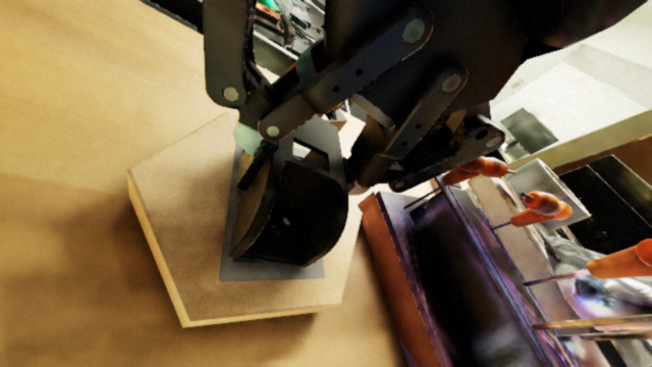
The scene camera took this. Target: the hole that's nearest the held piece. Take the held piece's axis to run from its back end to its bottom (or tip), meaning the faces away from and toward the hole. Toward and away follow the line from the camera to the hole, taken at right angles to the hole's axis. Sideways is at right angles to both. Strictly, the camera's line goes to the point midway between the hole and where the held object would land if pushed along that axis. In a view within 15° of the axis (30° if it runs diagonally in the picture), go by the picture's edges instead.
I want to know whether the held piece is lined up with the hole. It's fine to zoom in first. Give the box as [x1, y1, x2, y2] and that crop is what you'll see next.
[140, 147, 360, 367]
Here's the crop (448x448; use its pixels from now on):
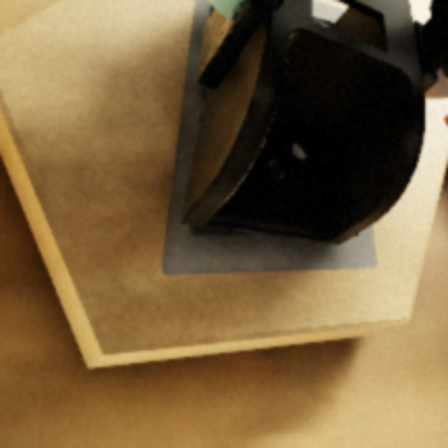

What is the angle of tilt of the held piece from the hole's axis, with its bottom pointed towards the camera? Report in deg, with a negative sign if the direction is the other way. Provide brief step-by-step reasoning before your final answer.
If it were straight, the held piece would be seen about 38° from end-on
It's seen about 41° from end-on
Its back end leans 41 - 38 = 3° farther from the camera, so its bottom points closer to the camera
Answer: 3

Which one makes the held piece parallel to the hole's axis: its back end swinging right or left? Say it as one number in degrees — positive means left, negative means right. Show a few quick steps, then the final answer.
Bottom at (278, 105)
30 mm back along its center line: (328, 52)
If it were straight, that would be at (322, 51)
The difference has a component of 6.0 px right
At about 3.71 px/mm, that's 6.0 / 3.71 = 1.6 mm
Its back end leans asin(1.6 / 30) = 3° that way, so its bottom points left
Answer: 3

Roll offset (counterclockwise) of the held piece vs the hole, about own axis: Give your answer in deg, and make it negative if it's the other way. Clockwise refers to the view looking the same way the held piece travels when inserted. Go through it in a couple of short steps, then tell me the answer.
Across its bottom, its midline runs from (207, 83) to (338, 124)
Matched to the hole, that would run from (206, 89) to (338, 118)
So it's rolled about 5° clockwise
Answer: -5

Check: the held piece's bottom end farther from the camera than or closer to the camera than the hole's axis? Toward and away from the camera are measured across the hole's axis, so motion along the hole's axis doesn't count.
closer

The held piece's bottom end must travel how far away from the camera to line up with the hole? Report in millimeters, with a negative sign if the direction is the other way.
4.1

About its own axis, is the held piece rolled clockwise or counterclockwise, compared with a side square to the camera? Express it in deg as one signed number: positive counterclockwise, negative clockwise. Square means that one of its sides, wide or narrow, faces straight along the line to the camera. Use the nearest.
32
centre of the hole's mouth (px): (280, 102)
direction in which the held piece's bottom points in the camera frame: [-0.60, 0.52, 0.61]
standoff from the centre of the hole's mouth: 3.2 mm
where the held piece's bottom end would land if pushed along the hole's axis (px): (274, 110)
